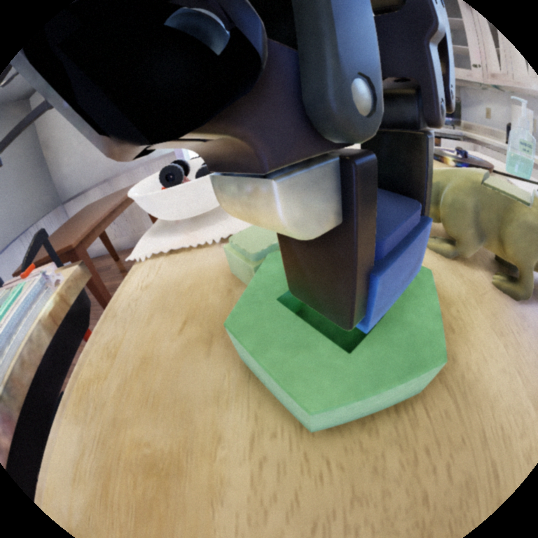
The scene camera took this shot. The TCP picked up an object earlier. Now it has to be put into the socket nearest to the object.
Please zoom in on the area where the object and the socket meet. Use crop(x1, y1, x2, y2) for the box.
crop(240, 170, 520, 450)
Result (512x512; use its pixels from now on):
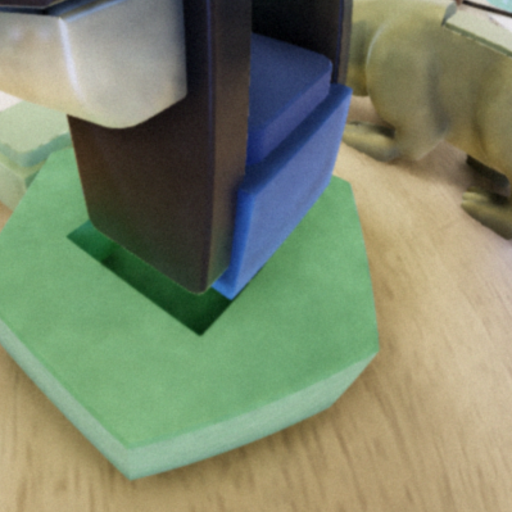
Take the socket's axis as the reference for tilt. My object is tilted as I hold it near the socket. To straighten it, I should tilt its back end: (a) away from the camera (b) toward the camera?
a
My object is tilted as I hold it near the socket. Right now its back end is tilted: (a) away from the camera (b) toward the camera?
b
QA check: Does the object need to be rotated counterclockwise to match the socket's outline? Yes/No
Yes
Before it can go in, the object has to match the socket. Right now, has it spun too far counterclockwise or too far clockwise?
clockwise
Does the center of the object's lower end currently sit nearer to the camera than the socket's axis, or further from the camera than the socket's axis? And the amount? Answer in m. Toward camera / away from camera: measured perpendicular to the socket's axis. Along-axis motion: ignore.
0.0006 m nearer
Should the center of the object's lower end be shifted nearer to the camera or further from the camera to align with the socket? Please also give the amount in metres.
0.0006 m further
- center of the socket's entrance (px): (186,229)
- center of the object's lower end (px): (211,190)
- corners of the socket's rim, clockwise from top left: (65,236), (173,158), (299,220), (200,337)
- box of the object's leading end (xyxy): [82, 119, 329, 301]
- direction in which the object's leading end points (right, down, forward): [0.18, 0.76, 0.62]
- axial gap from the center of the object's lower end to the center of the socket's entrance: 0.0107 m
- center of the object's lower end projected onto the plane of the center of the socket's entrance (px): (207,233)
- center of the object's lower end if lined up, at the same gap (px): (188,186)
